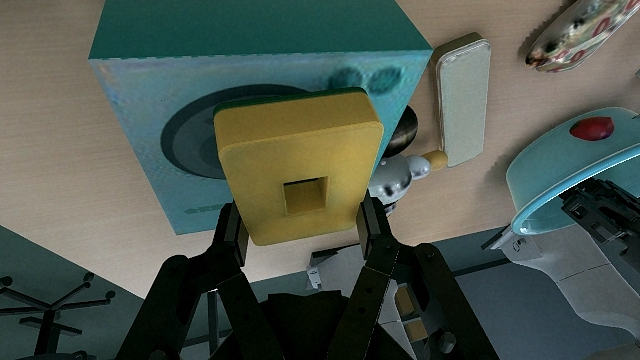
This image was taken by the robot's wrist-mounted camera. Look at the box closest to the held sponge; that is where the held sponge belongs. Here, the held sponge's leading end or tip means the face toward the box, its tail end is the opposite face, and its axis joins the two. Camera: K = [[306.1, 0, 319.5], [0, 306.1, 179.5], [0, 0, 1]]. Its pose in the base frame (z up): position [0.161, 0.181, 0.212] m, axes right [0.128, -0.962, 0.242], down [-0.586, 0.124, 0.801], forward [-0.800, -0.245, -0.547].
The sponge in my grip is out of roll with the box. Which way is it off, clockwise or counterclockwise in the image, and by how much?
Counterclockwise, by 6°.
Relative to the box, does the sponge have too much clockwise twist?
No.
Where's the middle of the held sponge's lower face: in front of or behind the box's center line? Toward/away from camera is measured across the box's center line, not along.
In front
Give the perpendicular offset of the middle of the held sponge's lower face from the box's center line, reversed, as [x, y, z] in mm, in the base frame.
[-20.9, 7.2, 0.0]
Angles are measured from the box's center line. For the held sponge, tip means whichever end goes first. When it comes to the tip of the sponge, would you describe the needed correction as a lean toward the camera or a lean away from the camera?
Away
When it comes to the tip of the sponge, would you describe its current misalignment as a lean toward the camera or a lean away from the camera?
Toward
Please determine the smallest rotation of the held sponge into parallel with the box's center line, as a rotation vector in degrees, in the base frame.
[1, 3, 0]
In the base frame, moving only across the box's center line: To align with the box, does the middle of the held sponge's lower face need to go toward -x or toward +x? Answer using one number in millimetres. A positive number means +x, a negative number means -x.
-20.9
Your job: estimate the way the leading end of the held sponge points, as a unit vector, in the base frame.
[0.05, -0.02, -1.00]
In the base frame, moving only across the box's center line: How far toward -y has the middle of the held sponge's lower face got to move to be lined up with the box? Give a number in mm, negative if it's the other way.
-7.2
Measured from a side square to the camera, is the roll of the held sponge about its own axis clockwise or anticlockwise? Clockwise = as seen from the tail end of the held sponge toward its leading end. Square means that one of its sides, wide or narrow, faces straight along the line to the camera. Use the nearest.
Clockwise
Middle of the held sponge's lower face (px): (296, 163)
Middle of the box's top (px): (277, 162)
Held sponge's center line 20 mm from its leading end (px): (303, 194)
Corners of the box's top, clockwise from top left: (77, 57), (433, 49), (361, 206), (176, 235)
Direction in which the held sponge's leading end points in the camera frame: [-0.22, -0.83, 0.52]
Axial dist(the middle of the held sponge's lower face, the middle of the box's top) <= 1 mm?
No
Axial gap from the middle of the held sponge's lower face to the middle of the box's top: 18.5 mm
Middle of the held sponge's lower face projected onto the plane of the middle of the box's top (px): (290, 138)
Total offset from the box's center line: 22.1 mm
